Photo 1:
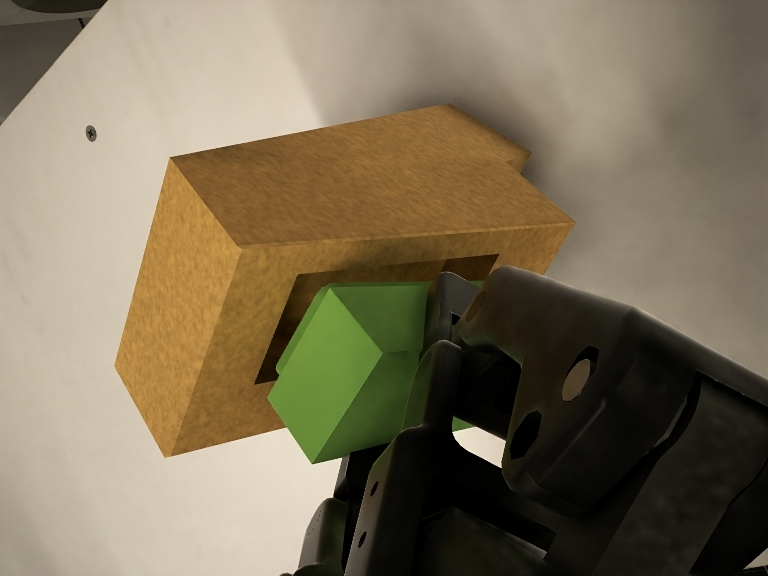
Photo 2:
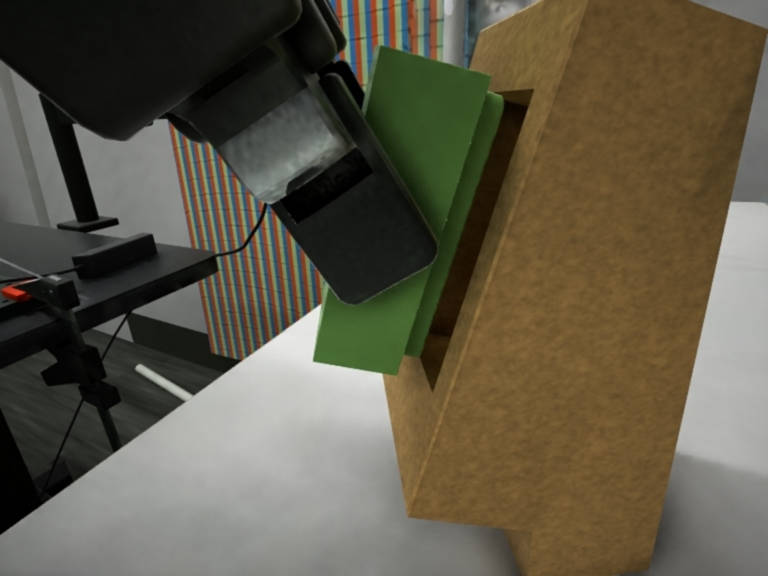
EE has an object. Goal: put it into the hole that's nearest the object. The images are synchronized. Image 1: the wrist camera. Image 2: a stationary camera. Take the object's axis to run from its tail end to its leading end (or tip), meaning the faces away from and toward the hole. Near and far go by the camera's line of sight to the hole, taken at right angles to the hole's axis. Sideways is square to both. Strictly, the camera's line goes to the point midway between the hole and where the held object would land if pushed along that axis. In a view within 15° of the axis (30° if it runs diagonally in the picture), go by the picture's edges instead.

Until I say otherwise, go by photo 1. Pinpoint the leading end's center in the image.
(388, 322)

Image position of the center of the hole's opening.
(384, 315)

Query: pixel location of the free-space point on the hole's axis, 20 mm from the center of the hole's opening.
(432, 370)

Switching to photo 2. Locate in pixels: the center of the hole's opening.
(457, 237)

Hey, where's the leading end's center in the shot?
(446, 226)

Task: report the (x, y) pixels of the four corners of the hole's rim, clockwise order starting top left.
(481, 93), (534, 88), (432, 394), (410, 329)

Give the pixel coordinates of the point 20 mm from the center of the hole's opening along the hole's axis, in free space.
(374, 218)

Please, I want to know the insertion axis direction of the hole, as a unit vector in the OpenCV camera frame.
[0.96, 0.20, 0.18]

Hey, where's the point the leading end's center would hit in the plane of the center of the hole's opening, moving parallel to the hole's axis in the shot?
(461, 229)

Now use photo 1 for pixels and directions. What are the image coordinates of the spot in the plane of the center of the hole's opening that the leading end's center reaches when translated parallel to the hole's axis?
(379, 312)

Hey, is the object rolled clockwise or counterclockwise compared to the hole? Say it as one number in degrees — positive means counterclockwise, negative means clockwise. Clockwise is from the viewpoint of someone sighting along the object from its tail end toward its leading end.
-7

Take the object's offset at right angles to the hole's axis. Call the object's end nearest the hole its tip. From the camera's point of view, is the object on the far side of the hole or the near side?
The near side

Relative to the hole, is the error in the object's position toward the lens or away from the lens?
Toward the lens

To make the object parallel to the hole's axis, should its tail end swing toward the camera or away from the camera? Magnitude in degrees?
2° toward

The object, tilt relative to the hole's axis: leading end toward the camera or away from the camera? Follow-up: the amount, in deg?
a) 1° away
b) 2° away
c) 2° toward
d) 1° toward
c

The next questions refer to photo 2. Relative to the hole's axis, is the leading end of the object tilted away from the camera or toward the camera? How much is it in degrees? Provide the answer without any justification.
2° toward

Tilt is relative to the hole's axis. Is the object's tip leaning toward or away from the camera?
It's leaning toward the camera.
